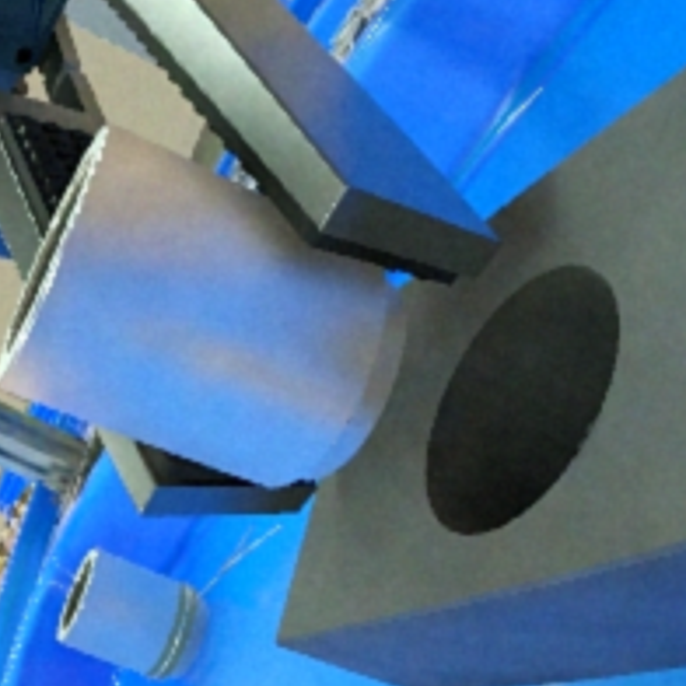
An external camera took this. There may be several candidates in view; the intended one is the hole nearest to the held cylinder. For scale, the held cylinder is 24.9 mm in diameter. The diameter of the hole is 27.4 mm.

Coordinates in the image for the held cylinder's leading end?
(343, 378)
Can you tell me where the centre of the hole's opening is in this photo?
(513, 394)
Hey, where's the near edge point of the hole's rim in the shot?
(591, 430)
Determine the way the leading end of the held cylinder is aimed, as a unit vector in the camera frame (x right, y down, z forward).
[0.82, 0.34, 0.46]
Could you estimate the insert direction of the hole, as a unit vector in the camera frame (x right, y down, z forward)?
[0.84, 0.41, 0.36]
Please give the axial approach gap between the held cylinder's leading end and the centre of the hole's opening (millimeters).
12 mm
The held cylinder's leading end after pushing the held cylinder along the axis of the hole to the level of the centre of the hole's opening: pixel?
(438, 427)
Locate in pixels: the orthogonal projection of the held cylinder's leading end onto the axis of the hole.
(410, 337)
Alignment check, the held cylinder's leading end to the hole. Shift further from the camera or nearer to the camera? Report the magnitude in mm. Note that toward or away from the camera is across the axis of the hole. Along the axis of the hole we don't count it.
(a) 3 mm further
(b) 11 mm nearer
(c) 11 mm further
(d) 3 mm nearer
b
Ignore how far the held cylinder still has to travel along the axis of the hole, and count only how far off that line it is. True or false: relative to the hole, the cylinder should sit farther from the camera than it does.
False
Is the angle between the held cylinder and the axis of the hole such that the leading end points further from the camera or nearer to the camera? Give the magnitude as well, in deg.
further, 6°
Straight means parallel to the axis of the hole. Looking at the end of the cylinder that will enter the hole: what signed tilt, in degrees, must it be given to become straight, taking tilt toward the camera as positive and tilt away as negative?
6°
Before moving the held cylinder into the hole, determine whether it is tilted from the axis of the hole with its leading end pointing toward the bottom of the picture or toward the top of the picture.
up
